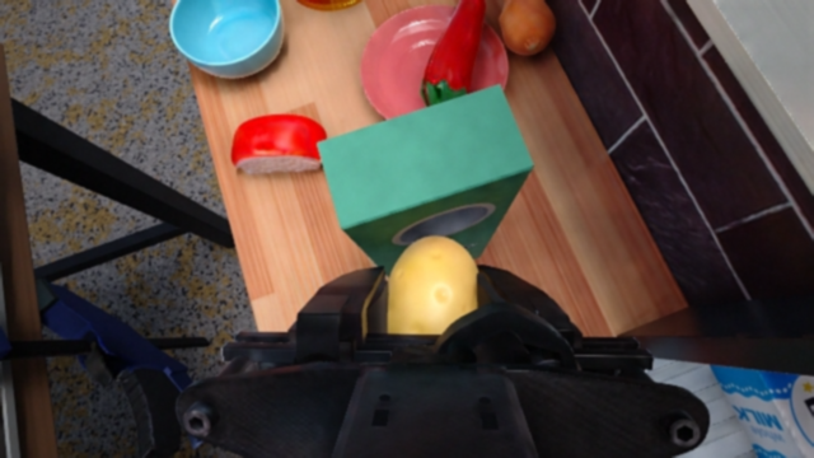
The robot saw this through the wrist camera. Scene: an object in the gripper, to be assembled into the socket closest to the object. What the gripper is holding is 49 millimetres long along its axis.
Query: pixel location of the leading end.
(437, 236)

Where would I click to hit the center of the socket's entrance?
(443, 225)

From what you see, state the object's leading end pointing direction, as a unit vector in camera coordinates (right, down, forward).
[0.08, -0.97, 0.24]

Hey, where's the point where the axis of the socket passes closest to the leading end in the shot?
(446, 233)

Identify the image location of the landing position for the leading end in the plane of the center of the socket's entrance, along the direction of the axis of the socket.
(435, 228)
